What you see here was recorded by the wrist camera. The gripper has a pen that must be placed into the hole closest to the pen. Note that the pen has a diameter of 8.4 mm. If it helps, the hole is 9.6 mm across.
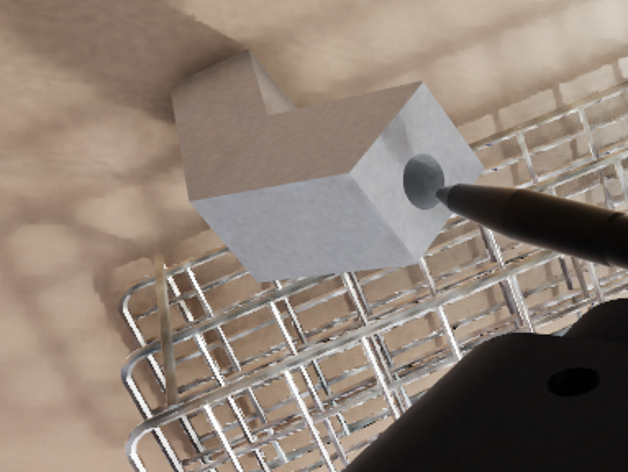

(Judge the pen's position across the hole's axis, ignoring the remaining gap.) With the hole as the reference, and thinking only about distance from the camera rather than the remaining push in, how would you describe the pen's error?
Closer to the camera than the target
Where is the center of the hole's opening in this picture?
(424, 181)
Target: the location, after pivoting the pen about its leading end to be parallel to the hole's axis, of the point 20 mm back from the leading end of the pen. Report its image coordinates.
(526, 179)
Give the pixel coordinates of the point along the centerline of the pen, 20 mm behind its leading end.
(521, 215)
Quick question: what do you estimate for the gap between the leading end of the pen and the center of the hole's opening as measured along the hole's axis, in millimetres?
4.1 mm
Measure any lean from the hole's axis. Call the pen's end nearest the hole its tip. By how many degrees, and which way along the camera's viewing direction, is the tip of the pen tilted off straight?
5° away from the camera
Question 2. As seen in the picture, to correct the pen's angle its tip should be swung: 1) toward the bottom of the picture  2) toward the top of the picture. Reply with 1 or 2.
1
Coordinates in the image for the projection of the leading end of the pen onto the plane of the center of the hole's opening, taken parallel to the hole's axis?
(422, 196)
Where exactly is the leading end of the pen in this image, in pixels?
(439, 193)
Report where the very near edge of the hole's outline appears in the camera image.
(402, 184)
